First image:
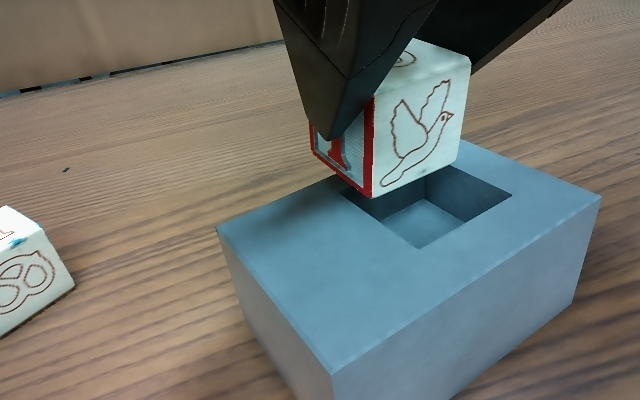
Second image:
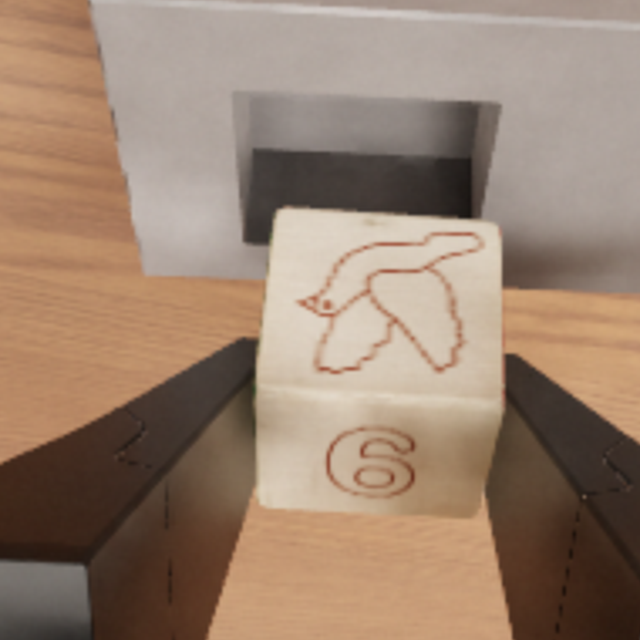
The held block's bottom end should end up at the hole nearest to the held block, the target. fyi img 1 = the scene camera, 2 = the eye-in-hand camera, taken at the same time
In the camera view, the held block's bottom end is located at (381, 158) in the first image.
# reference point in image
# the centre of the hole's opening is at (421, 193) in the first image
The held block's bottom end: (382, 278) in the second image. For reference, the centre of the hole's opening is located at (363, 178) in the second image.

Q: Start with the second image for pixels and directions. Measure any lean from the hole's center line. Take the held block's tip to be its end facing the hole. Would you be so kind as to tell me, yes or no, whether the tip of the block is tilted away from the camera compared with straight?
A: Yes
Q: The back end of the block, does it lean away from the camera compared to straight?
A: No
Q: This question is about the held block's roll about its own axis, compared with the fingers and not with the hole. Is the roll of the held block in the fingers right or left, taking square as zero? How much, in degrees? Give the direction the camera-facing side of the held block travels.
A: right, 1 degree
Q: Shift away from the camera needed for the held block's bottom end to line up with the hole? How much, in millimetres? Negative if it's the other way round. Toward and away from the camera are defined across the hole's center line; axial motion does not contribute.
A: -13
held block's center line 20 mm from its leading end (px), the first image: (383, 93)
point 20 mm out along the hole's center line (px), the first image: (422, 128)
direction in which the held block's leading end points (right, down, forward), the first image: [0.05, 0.80, 0.60]
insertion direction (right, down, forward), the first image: [0.12, 0.82, 0.55]
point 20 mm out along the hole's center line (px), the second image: (359, 303)
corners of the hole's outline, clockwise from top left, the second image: (230, 90), (502, 102), (474, 253), (243, 244)
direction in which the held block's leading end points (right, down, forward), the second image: [0.02, -0.79, 0.61]
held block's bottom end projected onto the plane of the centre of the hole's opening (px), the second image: (383, 235)
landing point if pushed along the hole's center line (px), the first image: (382, 180)
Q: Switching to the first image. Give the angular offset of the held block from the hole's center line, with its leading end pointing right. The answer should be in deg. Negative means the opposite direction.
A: -4
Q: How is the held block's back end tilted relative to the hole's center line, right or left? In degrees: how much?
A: right, 4 degrees
